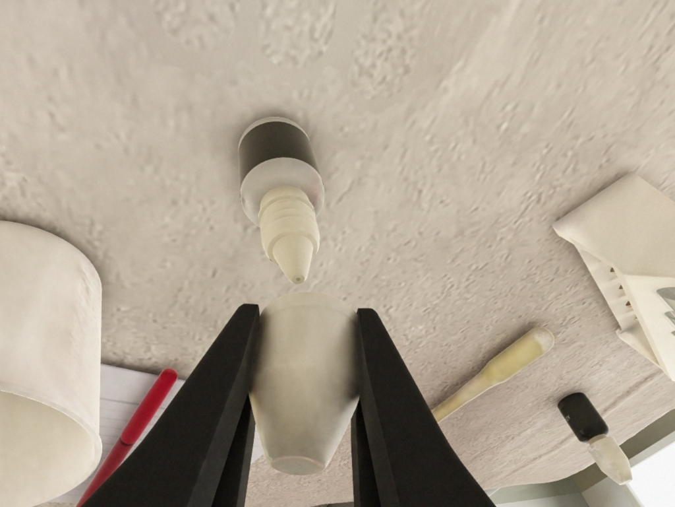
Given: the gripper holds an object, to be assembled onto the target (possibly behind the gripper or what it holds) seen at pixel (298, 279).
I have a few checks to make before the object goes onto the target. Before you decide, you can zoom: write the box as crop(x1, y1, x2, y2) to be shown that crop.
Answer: crop(190, 197, 500, 507)
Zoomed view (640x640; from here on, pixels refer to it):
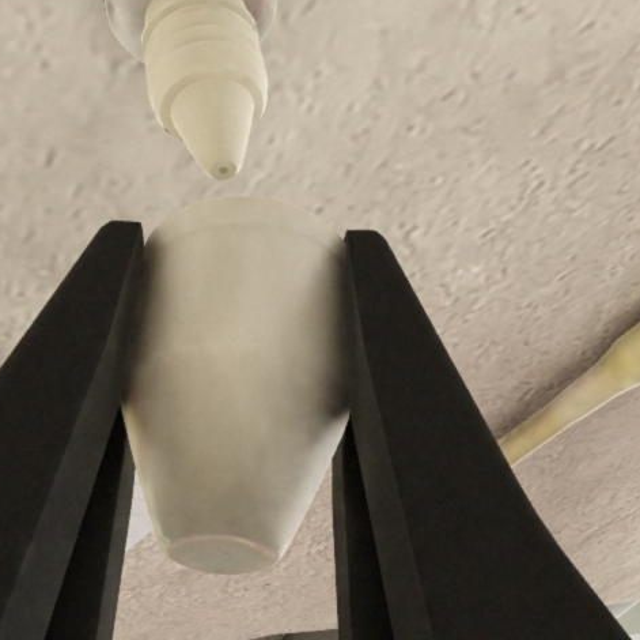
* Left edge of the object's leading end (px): (146, 269)
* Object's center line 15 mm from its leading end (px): (234, 414)
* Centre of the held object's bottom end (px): (248, 265)
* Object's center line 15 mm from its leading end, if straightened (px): (282, 410)
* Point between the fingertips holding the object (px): (243, 263)
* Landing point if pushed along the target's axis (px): (226, 170)
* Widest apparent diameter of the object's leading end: 210 px
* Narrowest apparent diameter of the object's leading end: 131 px
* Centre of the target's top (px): (223, 170)
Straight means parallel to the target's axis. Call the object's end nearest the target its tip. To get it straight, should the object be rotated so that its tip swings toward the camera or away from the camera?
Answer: Toward the camera
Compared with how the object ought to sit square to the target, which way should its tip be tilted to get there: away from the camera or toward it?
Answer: Toward it
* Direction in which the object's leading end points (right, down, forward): [0.03, -0.67, 0.74]
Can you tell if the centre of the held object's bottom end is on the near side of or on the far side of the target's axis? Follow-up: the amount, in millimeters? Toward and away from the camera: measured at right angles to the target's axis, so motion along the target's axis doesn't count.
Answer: 0.2 mm to the far side
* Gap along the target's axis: 12.5 mm
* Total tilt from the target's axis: 15°
